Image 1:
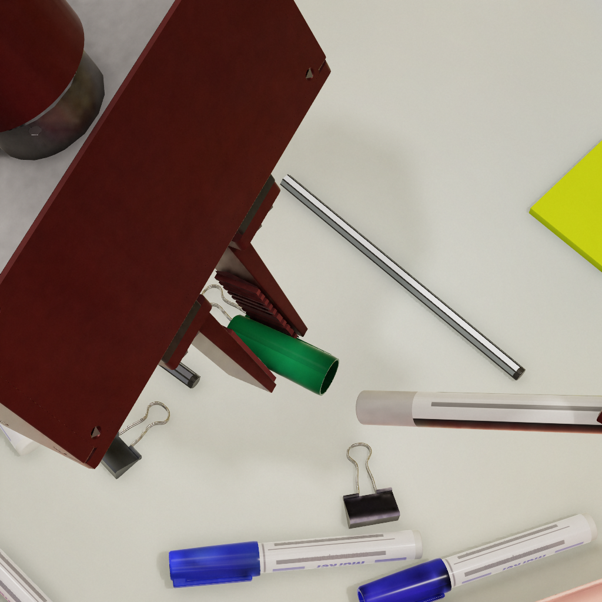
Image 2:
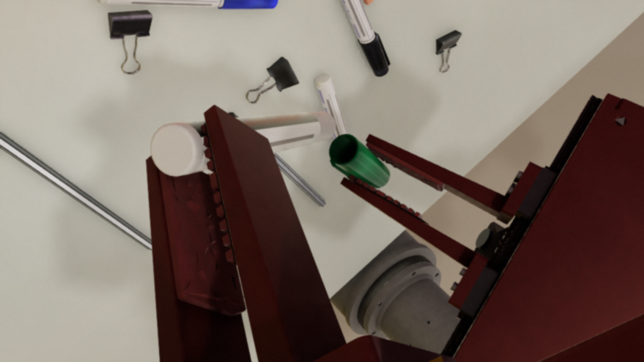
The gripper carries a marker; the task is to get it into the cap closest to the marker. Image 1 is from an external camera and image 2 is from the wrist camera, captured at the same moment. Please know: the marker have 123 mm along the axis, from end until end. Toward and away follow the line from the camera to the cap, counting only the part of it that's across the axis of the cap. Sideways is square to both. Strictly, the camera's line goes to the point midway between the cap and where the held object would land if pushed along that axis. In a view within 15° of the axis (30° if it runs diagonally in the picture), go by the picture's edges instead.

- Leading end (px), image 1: (362, 407)
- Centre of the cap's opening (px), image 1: (329, 377)
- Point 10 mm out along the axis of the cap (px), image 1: (352, 388)
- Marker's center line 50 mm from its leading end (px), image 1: (484, 411)
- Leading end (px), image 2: (322, 125)
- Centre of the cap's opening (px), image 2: (343, 149)
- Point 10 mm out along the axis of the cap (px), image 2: (334, 141)
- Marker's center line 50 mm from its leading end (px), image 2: (282, 132)
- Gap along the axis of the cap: 15.8 mm
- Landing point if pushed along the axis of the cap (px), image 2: (338, 138)
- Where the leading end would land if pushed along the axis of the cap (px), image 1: (326, 389)

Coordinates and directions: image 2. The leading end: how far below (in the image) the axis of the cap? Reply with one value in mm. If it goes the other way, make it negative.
-2.6

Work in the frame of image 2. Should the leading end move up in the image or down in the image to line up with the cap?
Down

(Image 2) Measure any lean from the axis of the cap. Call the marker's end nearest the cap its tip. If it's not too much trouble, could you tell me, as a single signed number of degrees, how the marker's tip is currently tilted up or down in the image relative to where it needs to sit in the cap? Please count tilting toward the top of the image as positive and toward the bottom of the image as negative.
+13.4°

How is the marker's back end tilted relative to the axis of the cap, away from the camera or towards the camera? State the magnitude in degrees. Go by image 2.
Towards, 24.7°

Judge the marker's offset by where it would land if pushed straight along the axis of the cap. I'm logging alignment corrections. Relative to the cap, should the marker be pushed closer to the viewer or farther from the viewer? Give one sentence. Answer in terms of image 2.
It should be pushed closer to the viewer.

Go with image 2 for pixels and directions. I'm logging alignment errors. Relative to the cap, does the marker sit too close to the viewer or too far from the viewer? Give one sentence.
It sits too far from the viewer.
